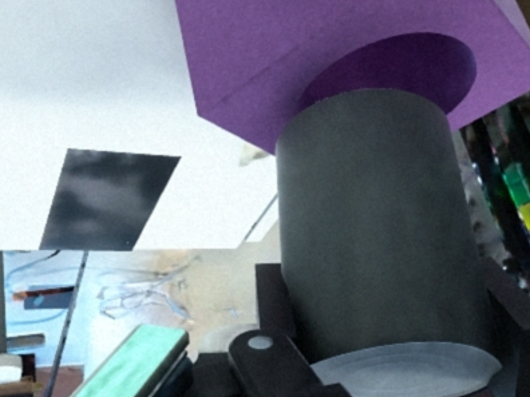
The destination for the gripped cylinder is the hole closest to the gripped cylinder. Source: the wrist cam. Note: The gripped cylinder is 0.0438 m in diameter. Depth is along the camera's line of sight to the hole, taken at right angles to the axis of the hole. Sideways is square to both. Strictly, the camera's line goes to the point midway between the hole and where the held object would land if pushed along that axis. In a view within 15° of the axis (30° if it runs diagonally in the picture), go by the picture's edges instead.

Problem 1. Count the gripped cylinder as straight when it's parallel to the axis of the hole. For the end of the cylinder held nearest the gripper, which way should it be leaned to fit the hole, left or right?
right
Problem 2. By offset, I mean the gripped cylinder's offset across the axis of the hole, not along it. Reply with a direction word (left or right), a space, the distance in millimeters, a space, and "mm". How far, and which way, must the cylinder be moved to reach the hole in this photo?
right 9.4 mm
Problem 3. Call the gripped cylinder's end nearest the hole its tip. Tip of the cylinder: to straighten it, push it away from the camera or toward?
Toward
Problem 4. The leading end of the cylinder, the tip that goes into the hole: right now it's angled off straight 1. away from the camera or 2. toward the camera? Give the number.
1
